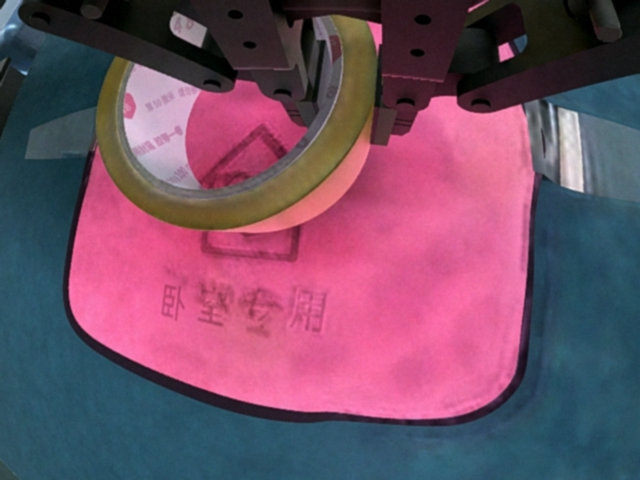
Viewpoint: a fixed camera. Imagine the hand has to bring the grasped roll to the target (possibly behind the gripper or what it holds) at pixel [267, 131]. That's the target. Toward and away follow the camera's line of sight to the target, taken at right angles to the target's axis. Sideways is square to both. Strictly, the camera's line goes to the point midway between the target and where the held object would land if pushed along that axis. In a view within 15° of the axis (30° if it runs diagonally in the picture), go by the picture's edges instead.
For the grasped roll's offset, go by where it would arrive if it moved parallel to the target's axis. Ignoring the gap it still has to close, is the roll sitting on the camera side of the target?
Yes
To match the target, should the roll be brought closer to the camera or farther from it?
Farther
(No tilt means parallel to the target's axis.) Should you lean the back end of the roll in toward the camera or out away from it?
away
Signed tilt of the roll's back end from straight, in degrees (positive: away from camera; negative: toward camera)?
-9°
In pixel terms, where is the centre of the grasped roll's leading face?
(256, 125)
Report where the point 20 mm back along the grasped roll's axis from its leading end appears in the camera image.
(241, 108)
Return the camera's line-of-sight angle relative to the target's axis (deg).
34
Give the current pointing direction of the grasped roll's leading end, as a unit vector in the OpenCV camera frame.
[0.12, 0.01, 0.99]
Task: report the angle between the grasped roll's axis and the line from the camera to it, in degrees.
27
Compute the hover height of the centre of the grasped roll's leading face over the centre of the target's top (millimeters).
30
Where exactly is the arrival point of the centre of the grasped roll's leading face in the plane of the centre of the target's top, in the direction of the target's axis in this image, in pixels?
(276, 150)
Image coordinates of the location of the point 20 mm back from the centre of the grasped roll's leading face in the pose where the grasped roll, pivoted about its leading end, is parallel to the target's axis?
(239, 103)
